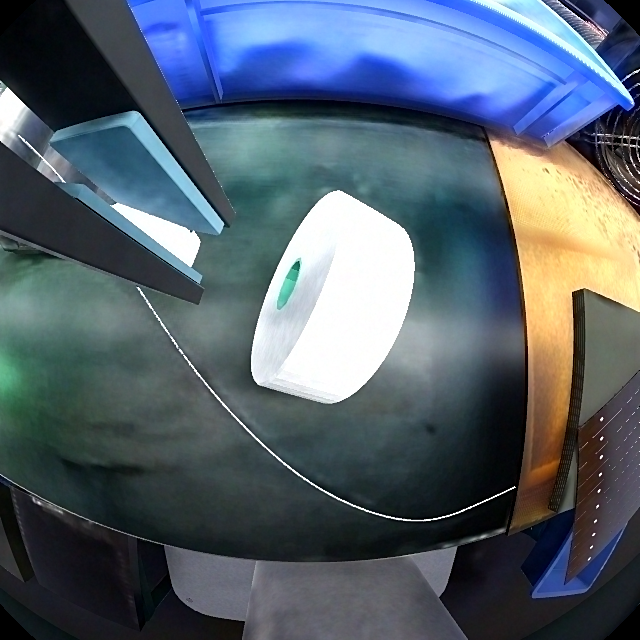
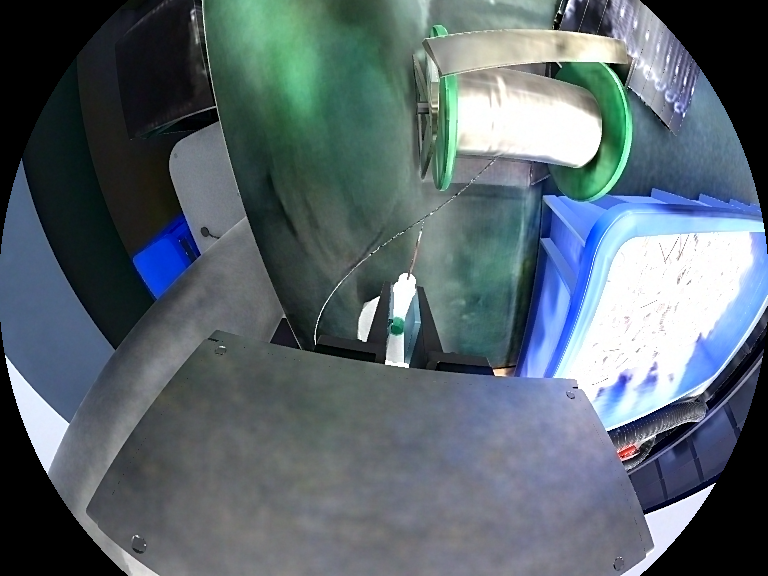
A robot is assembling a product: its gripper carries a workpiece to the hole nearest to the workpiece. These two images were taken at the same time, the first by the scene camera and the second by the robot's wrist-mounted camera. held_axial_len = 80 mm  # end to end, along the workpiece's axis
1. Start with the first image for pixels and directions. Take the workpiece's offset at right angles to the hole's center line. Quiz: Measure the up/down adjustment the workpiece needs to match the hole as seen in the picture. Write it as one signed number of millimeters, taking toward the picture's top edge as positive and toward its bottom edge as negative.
+3 mm
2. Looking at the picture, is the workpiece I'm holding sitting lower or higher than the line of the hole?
lower
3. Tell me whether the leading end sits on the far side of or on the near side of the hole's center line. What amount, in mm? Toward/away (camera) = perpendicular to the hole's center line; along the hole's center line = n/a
Near side, 2 mm
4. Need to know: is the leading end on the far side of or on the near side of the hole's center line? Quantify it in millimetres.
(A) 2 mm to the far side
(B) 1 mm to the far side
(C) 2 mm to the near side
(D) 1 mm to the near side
C
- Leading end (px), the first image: [194, 255]
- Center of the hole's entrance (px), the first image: [288, 283]
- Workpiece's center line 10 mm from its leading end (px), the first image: [160, 242]
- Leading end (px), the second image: [398, 310]
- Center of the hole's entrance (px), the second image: [396, 326]
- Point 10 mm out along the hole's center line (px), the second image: [398, 320]
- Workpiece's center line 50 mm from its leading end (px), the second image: [412, 262]
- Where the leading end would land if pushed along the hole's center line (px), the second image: [392, 326]
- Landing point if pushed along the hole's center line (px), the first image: [286, 292]
